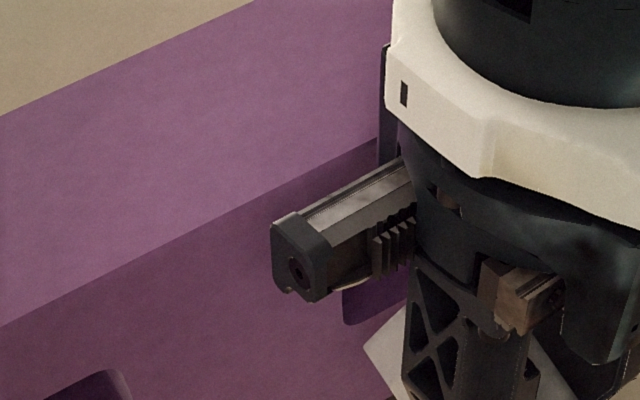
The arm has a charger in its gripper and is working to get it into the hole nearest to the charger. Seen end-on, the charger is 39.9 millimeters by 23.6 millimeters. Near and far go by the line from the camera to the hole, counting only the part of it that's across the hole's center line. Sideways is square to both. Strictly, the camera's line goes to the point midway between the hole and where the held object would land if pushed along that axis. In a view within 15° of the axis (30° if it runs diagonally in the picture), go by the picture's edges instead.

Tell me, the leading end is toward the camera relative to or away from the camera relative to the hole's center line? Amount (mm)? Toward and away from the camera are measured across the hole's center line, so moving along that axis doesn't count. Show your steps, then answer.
Leading end at (418, 303), hole at (390, 264)
Gap along the axis ≈ 10.4 mm
Pushed straight in, it lands at (394, 270)
Its miss has a component of 7.1 px away from the camera
Scale that way ≈ 1.75 px/mm
Offset = 7.1 / 1.75 = 4.1 mm
Answer: away, 4.1 mm
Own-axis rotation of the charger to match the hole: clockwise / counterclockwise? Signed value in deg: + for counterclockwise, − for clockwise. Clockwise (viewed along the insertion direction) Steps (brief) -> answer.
Across its leading end, its midline runs from (379, 328) to (456, 280)
Matched to the hole, that would run from (377, 330) to (458, 278)
So it's rolled about 8° clockwise
Answer: 8
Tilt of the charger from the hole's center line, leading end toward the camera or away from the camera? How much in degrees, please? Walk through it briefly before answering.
Leading end at (418, 303)
10 mm back along its center line: (443, 340)
If it were straight, that would be at (443, 336)
The difference has a component of 4.5 px away from the camera
At about 1.52 px/mm, that's 4.5 / 1.52 = 3.0 mm
Its tail end leans asin(3.0 / 10) = 17° that way, so its leading end points toward the camera
Answer: toward, 17°
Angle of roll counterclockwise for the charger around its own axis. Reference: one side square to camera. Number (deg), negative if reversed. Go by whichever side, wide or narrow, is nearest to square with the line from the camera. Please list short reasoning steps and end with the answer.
Across its leading end, its midline runs from (379, 328) to (456, 280)
Square to the camera, that would run from (376, 332) to (460, 275)
So it's rolled about 26° clockwise
Answer: -26
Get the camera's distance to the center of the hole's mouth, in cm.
29.3 cm
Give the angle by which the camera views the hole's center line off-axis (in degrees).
66°
